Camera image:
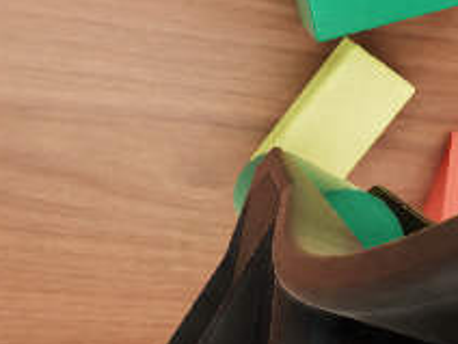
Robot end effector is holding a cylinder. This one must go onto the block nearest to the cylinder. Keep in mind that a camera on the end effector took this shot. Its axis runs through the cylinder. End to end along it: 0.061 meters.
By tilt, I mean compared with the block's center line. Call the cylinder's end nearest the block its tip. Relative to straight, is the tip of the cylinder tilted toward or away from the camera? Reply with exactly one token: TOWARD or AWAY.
AWAY
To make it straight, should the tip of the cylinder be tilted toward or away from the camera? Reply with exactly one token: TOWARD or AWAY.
TOWARD
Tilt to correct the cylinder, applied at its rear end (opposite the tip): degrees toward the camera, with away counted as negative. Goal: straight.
-12°
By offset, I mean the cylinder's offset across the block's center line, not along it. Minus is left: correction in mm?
25.4 mm
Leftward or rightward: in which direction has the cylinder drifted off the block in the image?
Leftward
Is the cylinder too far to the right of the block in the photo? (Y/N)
N
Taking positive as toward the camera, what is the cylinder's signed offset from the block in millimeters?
-9.0 mm
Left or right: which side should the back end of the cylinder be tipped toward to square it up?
Left
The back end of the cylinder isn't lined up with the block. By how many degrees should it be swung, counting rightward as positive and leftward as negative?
-13°
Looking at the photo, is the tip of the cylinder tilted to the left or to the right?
To the left.
